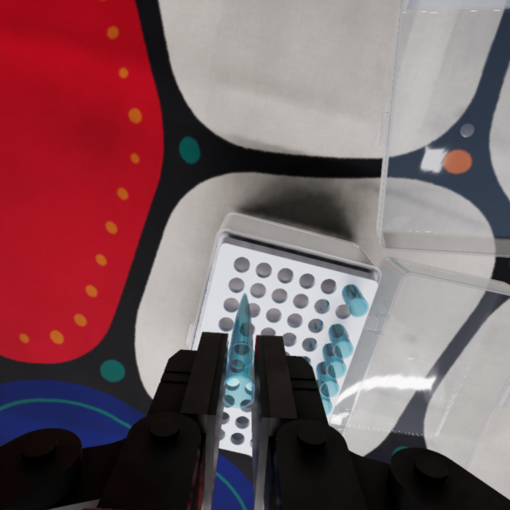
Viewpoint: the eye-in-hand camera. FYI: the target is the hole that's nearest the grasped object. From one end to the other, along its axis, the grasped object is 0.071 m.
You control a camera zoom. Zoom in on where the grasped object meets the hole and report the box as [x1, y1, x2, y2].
[180, 210, 300, 330]
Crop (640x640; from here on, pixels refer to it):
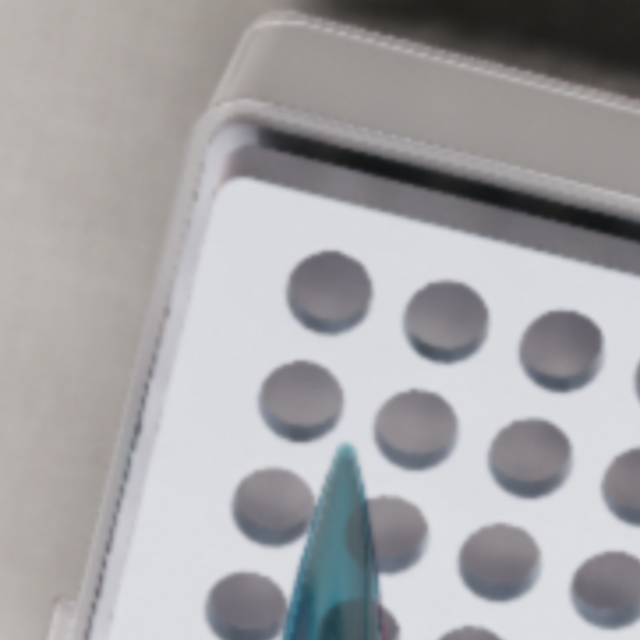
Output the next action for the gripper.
Tilt the grasped object's rear end 2.4 deg away from the camera, pivoting on its leading end. Shift the grasped object 2.9 mm left. Then push it straight in.
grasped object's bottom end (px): (346, 451)
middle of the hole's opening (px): (330, 292)
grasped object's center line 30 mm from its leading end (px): (335, 612)
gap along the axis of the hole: 33.0 mm
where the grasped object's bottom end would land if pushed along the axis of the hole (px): (361, 311)
